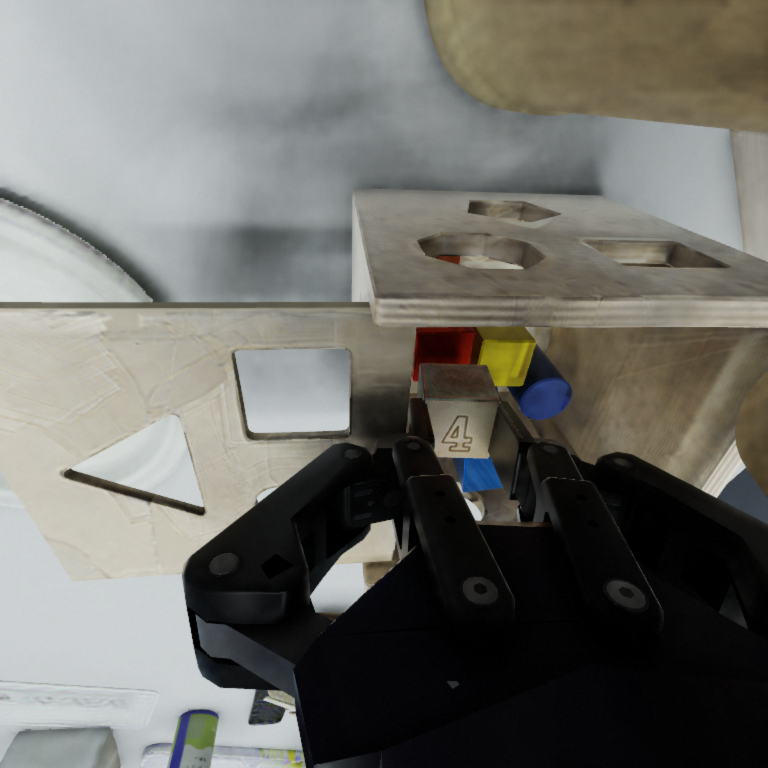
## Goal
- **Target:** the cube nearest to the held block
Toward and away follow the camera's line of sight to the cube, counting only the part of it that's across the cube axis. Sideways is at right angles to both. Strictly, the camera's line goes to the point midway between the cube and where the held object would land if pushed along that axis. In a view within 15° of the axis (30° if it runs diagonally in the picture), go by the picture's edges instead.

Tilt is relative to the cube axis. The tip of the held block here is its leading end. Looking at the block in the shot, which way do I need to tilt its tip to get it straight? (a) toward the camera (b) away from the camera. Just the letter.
a
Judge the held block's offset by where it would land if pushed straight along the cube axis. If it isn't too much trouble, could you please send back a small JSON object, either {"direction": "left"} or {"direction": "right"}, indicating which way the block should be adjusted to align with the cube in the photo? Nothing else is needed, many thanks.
{"direction": "right"}
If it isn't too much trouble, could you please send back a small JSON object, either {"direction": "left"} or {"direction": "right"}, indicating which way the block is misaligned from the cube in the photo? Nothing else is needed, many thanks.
{"direction": "left"}
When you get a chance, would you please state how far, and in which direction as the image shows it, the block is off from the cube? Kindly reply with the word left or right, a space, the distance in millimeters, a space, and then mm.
left 3.1 mm
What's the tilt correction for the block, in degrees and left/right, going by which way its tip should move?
5° left
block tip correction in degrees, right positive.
-5
